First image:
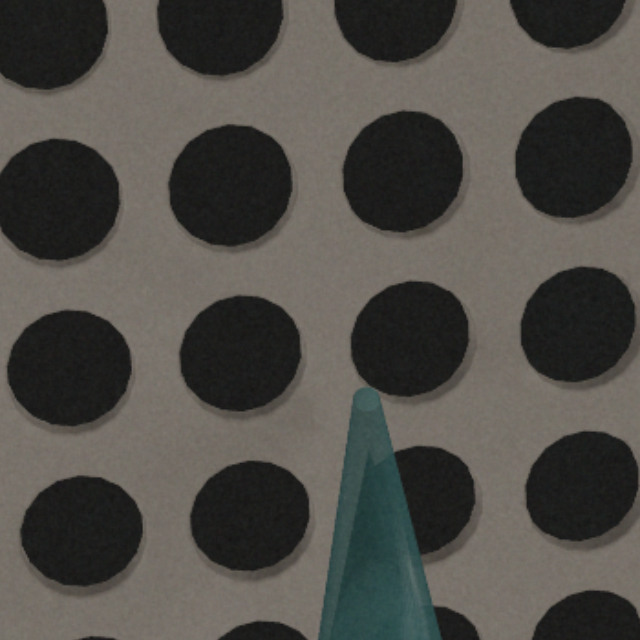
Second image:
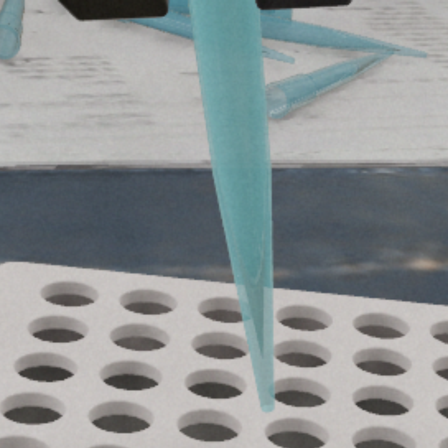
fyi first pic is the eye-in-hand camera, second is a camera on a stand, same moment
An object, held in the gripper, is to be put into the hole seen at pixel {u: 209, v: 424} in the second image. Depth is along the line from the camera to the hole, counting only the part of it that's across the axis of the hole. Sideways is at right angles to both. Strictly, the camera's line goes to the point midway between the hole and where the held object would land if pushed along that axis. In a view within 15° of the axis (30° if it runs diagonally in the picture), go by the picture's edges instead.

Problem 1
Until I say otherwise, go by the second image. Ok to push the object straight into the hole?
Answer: No. Tilt the object's back end 9° to the right and 8° away from the viewer, pivoting on its leading end. Move the object 7 mm to the left and 2 mm away from the viewer. Then slide it straight in.

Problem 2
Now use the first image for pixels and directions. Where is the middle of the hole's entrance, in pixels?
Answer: (243, 358)

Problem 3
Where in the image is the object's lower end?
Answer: (366, 399)

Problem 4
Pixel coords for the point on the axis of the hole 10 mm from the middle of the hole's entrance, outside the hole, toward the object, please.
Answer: (265, 399)

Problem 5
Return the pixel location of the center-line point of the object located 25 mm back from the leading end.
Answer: (376, 596)

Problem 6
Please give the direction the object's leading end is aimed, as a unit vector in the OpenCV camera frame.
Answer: [0.07, -0.37, 0.93]

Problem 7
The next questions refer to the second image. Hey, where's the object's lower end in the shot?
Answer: (267, 408)

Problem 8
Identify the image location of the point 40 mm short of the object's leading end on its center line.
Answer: (233, 90)

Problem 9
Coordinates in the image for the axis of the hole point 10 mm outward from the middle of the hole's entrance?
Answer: (214, 350)

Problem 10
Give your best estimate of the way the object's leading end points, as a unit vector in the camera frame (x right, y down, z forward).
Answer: [0.05, 0.71, 0.70]

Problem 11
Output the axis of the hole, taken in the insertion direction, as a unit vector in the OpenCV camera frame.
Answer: [-0.11, 0.80, 0.60]

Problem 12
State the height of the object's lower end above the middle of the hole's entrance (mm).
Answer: 4 mm

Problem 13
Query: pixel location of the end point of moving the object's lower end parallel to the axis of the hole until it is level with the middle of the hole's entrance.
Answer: (265, 439)

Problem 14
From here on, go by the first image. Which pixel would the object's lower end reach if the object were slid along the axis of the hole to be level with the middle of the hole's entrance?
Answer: (354, 382)

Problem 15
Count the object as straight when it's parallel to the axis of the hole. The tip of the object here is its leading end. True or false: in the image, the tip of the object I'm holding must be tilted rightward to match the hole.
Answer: False

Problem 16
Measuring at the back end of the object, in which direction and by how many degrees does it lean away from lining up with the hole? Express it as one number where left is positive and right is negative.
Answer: +12°
